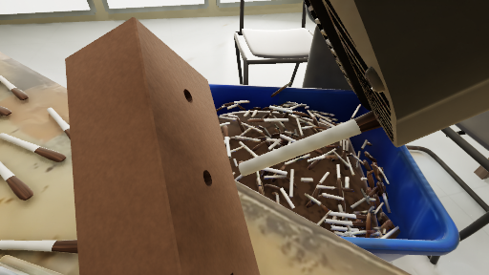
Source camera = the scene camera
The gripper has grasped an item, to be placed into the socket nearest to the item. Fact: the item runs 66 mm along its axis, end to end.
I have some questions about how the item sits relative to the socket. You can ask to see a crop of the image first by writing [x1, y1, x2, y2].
[170, 110, 320, 260]
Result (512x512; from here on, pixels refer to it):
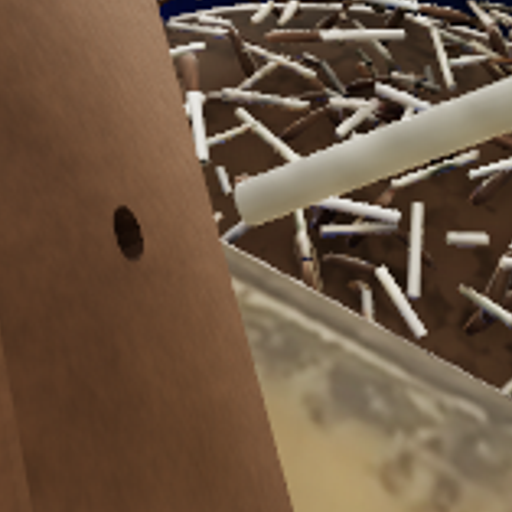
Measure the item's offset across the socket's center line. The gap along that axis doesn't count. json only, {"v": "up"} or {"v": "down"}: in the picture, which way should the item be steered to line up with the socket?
{"v": "up"}
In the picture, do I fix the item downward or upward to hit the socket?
Fix it upward in the picture.
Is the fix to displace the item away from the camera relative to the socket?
No
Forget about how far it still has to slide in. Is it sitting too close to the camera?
No
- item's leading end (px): (244, 205)
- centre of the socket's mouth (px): (128, 233)
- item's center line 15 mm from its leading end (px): (379, 154)
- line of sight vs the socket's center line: 64°
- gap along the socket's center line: 12.3 mm
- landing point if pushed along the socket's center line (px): (140, 242)
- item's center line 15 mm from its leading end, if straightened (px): (381, 157)
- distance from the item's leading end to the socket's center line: 2.4 mm
